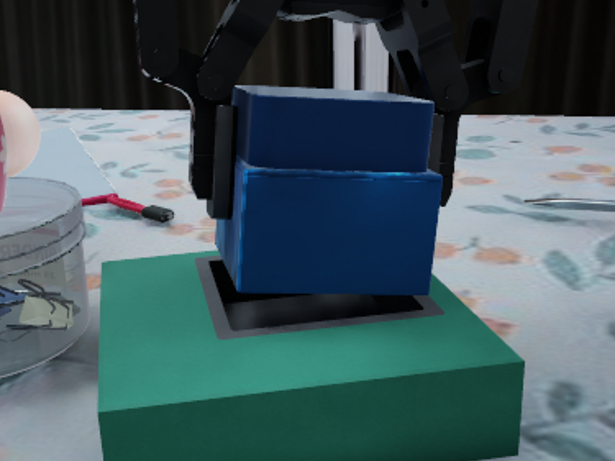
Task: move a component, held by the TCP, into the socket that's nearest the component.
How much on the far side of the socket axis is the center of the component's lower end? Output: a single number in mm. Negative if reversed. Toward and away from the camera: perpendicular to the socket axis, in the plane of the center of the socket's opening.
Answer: -1.4
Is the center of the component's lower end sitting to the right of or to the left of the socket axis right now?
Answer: right
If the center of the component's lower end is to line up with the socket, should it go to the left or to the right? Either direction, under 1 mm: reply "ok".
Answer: left
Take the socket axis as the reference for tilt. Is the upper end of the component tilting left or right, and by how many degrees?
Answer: Right, 6 degrees
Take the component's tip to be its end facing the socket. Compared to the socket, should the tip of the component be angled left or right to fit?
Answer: Right.
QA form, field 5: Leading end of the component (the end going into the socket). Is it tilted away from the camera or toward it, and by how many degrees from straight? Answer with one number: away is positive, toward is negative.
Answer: -6°
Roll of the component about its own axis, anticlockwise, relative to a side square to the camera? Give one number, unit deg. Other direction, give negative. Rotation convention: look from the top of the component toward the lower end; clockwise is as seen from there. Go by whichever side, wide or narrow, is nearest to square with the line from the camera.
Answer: 15
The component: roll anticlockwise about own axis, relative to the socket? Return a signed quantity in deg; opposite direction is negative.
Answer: -1
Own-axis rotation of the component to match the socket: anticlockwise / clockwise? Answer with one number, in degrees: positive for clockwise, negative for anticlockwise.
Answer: -1
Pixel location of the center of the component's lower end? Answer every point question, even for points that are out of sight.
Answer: (312, 266)
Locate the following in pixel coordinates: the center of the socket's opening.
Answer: (306, 283)
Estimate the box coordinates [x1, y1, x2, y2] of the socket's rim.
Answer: [207, 244, 425, 331]
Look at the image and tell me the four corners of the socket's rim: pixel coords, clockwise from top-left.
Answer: (207, 261), (365, 244), (425, 309), (231, 331)
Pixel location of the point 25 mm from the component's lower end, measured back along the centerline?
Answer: (318, 197)
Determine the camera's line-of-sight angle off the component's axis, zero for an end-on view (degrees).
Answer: 75
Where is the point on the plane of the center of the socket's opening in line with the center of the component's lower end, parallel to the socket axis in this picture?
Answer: (312, 284)
